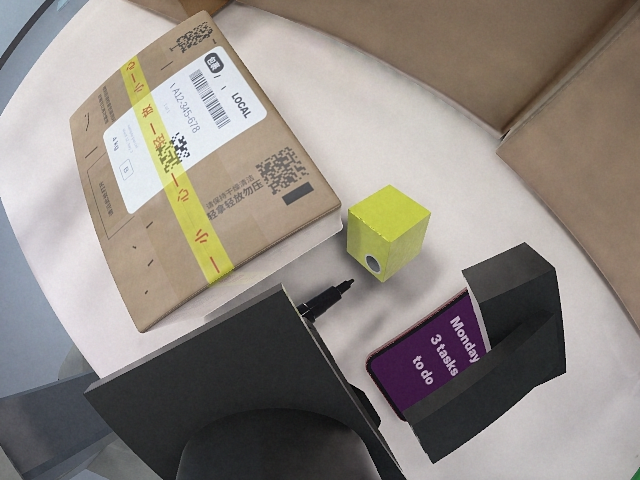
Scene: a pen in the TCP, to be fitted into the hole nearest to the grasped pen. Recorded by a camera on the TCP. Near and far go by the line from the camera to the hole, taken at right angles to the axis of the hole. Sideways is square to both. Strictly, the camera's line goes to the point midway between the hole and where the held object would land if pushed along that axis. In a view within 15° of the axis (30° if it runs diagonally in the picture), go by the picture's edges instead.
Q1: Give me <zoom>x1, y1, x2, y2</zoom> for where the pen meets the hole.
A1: <zoom>280, 230, 380, 330</zoom>
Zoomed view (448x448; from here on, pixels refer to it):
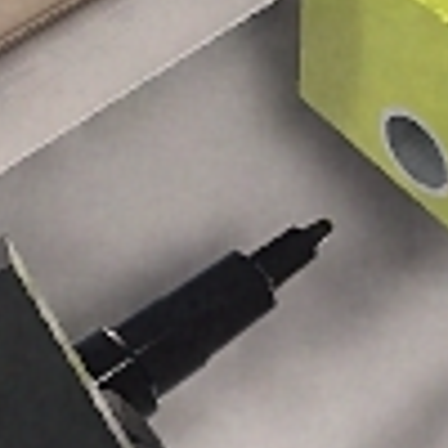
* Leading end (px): (333, 220)
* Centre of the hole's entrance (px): (416, 152)
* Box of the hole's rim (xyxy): [385, 115, 447, 188]
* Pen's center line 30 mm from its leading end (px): (167, 342)
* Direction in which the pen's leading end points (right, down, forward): [0.78, -0.50, 0.38]
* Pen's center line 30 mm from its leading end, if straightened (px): (166, 340)
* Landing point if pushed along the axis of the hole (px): (409, 164)
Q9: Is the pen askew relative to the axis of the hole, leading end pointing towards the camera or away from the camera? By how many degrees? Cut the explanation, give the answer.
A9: 0 degrees
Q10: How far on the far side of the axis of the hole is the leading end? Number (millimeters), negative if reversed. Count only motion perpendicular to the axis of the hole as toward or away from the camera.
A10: 4.0
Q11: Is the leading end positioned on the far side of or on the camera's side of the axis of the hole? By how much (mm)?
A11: Far side, 4.0 mm
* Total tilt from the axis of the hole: 1 degree
